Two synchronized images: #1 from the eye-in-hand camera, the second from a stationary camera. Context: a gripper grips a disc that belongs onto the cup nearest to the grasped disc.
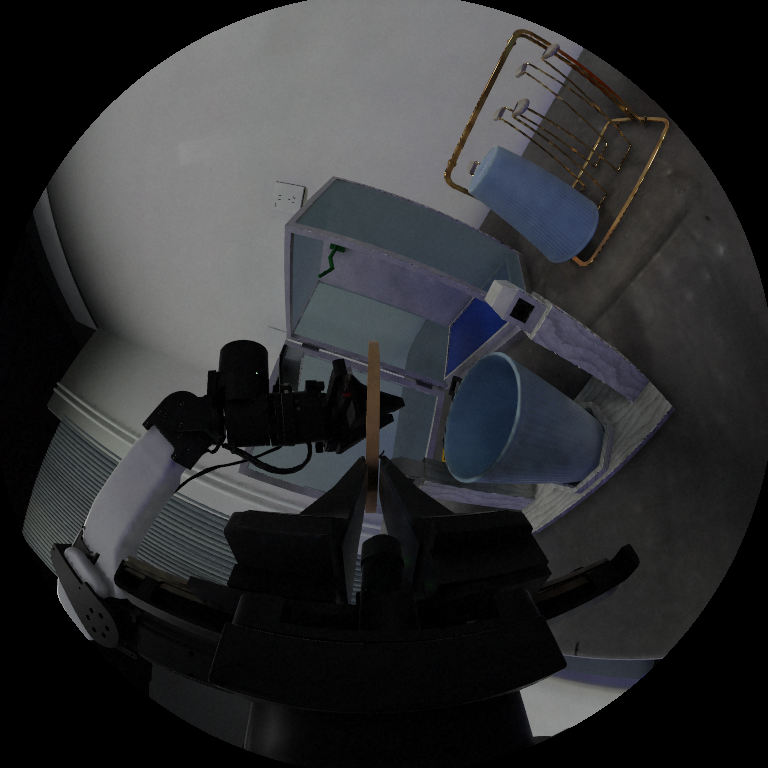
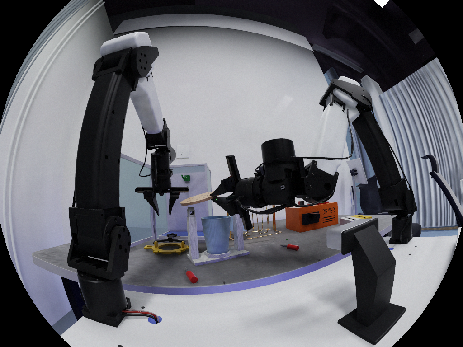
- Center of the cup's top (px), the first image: (475, 415)
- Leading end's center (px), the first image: (375, 426)
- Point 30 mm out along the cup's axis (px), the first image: (432, 401)
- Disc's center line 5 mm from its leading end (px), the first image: (367, 426)
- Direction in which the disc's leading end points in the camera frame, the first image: [1.00, 0.03, 0.06]
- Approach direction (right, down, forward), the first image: [0.94, 0.30, 0.16]
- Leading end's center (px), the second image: (200, 198)
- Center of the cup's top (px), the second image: (215, 217)
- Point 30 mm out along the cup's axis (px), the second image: (215, 206)
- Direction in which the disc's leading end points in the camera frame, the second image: [0.26, 0.96, 0.05]
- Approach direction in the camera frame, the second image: [0.06, 0.98, -0.17]
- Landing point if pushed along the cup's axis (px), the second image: (201, 218)
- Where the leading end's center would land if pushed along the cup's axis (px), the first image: (444, 446)

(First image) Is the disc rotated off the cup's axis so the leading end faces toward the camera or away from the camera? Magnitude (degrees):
Toward, 7.2°

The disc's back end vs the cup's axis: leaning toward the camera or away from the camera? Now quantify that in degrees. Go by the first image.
Away, 7.2°

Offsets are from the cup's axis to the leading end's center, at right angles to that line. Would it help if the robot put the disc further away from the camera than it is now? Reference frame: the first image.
No

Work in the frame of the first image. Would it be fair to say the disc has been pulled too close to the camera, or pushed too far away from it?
pushed

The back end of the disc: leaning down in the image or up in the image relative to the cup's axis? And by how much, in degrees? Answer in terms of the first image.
Down, 15.8°

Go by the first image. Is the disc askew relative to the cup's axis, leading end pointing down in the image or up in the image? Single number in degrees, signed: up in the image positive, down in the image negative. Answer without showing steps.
15.8

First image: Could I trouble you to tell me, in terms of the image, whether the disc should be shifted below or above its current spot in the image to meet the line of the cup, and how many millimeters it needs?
Above, 24.8 mm

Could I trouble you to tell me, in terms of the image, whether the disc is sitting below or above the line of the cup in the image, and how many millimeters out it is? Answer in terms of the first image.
Below, 24.8 mm

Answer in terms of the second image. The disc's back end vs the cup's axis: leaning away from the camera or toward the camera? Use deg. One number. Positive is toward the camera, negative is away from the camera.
10.8

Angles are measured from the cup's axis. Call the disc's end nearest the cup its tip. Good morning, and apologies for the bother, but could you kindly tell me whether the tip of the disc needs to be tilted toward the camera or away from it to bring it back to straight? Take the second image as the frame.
Toward
